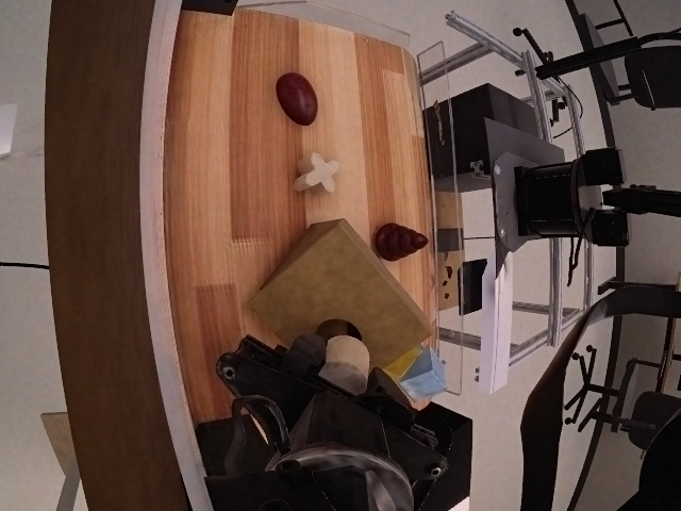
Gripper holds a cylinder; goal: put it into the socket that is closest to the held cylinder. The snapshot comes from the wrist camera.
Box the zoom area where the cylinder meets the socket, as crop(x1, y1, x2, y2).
crop(290, 300, 420, 430)
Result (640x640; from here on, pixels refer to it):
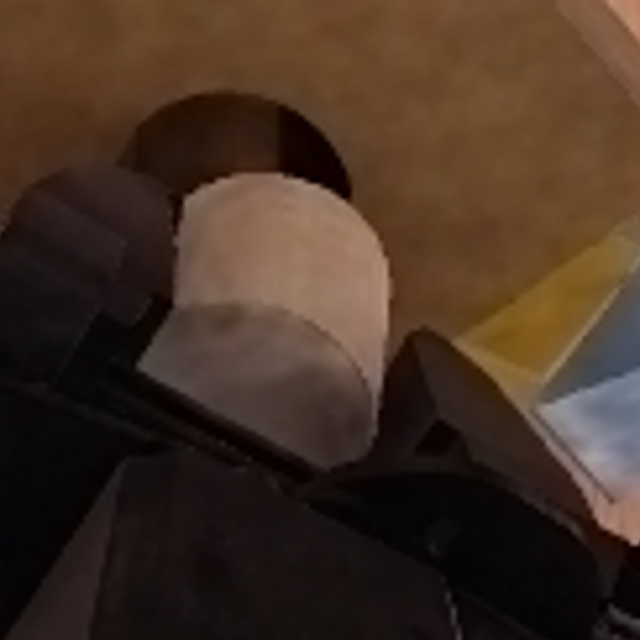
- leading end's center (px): (268, 278)
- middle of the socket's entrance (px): (230, 202)
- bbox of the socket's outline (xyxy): [111, 91, 352, 306]
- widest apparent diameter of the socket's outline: 243 px
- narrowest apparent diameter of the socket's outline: 212 px
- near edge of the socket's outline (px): (257, 95)
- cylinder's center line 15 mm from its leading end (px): (252, 343)
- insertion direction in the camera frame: [0.12, -0.20, 0.97]
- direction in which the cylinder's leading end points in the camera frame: [0.12, -0.21, 0.97]
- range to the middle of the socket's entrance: 20.8 cm
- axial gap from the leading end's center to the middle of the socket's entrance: 13.5 mm
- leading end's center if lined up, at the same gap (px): (216, 252)
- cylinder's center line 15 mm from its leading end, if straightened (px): (253, 342)
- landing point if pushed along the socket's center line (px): (279, 227)

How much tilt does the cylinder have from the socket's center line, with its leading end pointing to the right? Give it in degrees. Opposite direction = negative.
0

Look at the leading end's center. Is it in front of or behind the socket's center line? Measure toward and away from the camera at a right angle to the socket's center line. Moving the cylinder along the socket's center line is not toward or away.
behind
